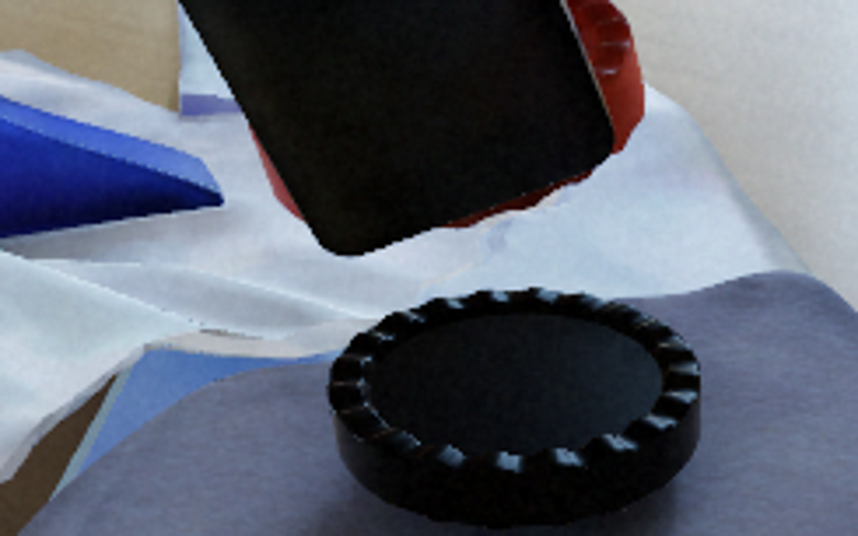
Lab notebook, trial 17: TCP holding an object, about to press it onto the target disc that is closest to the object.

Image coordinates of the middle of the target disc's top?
(517, 365)

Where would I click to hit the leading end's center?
(461, 131)

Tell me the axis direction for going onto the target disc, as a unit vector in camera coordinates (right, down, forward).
[-0.05, 0.90, 0.43]

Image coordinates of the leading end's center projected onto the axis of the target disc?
(513, 155)

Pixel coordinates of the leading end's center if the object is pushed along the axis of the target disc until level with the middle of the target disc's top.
(467, 336)

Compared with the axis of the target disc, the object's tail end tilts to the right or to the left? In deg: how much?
left, 12°

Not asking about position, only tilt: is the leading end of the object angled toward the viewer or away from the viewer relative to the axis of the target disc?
away

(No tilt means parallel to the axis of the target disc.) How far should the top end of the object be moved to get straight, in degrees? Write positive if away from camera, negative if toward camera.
+7°

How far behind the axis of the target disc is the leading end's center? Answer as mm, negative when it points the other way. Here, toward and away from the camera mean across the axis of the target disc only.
5.5
